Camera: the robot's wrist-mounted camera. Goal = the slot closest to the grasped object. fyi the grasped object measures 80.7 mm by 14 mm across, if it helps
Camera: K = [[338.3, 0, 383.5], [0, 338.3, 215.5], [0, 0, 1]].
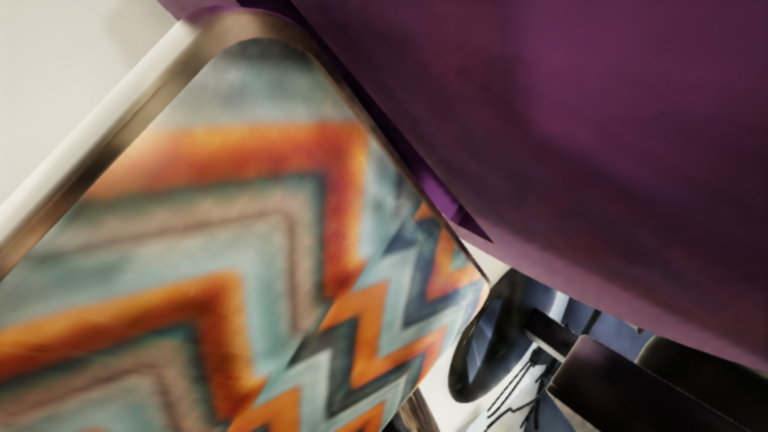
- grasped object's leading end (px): [417, 195]
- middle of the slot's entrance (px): [399, 153]
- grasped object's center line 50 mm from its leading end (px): [229, 416]
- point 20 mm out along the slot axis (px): [339, 240]
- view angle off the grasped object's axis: 80°
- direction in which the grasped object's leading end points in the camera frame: [0.65, -0.76, 0.07]
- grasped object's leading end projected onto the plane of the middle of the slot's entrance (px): [433, 171]

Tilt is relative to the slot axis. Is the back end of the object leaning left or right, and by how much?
Left, 6°

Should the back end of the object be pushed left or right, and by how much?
Right, 6°

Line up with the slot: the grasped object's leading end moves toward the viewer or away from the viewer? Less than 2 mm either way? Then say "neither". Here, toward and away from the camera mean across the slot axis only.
away

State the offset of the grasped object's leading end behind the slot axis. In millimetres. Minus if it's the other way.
-3

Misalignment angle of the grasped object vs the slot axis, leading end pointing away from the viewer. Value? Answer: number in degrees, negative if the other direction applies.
1
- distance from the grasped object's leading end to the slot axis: 8 mm
